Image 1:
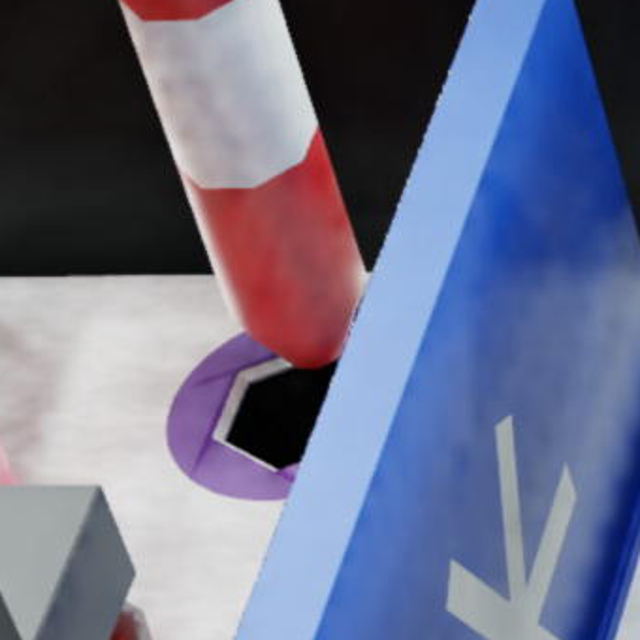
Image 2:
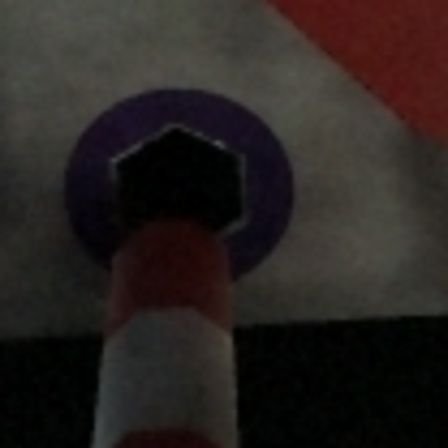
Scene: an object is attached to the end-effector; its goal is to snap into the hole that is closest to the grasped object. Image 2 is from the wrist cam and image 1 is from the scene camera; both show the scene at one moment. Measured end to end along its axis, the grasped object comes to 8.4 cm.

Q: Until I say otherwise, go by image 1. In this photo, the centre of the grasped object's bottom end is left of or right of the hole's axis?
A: Right
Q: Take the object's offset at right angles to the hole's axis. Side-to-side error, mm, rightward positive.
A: 4 mm
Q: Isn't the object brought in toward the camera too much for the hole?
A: No
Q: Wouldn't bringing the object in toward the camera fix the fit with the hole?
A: Yes
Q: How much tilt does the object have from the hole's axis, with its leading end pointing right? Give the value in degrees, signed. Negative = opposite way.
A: -1
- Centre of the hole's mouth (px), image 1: (300, 401)
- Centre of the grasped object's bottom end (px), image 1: (316, 350)
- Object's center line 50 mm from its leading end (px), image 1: (205, 19)
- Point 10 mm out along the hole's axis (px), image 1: (278, 339)
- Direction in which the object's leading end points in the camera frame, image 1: [0.26, 0.75, 0.61]
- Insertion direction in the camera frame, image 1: [0.27, 0.75, 0.61]
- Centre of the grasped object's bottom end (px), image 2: (173, 239)
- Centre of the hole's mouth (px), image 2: (179, 195)
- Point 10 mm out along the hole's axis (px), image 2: (179, 227)
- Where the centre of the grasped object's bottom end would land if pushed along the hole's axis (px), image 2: (173, 230)
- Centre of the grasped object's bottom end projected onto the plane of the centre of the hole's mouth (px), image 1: (322, 368)
